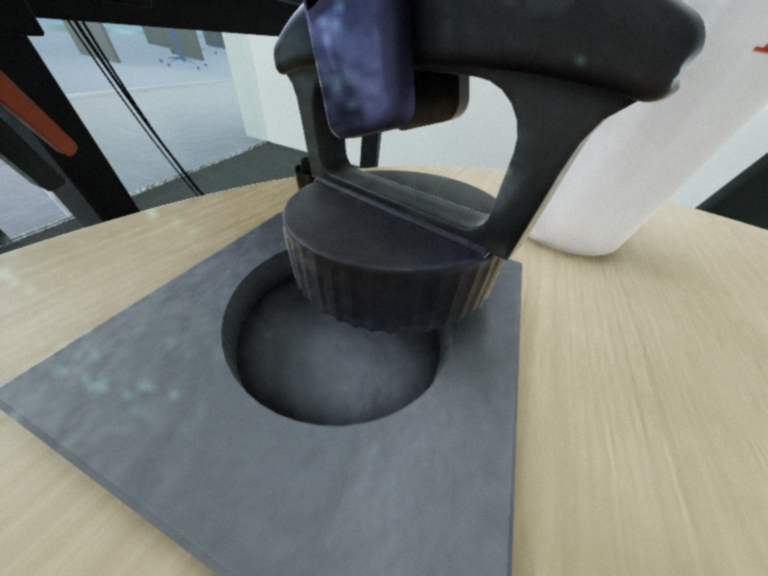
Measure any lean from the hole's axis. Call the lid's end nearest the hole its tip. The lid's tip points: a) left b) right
b
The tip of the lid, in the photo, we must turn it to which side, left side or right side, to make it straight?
left
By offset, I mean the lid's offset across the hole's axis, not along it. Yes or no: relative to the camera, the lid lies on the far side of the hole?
Yes
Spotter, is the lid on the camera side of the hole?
No
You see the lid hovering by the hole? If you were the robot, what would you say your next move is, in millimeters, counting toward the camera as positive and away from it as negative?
+18 mm
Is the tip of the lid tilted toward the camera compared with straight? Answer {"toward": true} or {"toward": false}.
{"toward": true}
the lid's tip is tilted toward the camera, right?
yes
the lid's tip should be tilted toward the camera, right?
no
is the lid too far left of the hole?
no
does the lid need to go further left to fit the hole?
yes
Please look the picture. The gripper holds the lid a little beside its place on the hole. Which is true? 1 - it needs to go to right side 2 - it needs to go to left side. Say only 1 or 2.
2
